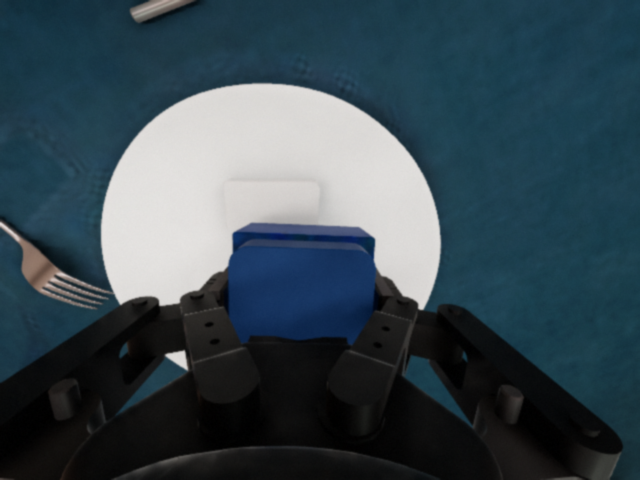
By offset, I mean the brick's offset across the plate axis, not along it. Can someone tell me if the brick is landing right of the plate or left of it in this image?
It's landing right of it.

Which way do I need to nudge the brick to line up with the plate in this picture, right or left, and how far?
Left, 18.4 mm

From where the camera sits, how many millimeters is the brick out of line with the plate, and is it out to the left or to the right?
18.4 mm, to the right

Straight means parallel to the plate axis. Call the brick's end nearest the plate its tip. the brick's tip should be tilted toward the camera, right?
yes
